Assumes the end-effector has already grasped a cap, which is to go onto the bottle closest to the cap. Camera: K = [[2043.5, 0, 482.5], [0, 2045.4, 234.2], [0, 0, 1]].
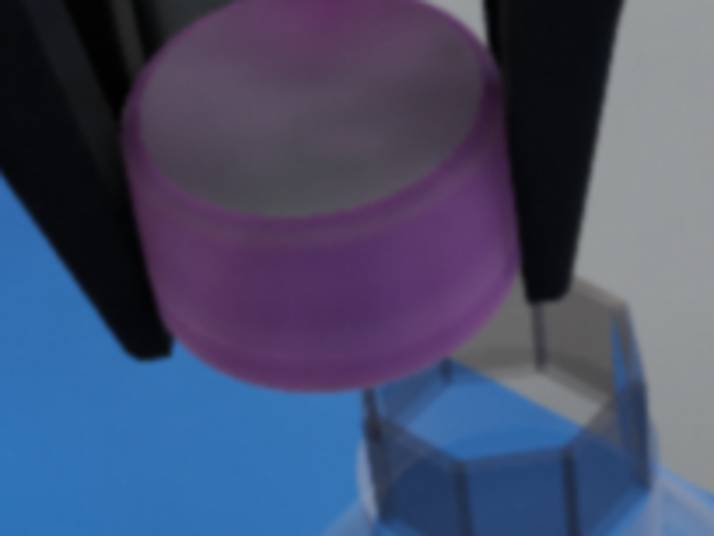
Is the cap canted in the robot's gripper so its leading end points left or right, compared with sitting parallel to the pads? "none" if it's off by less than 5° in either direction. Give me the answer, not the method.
none

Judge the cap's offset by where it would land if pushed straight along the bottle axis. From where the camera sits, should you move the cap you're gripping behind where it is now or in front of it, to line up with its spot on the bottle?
In front

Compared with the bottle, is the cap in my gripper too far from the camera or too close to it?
It's too far from the camera.
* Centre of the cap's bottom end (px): [337, 254]
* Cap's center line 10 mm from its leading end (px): [321, 163]
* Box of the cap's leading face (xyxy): [152, 129, 522, 396]
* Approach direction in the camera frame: [0.08, 0.73, 0.68]
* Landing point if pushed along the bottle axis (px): [349, 328]
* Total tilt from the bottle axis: 2.3°
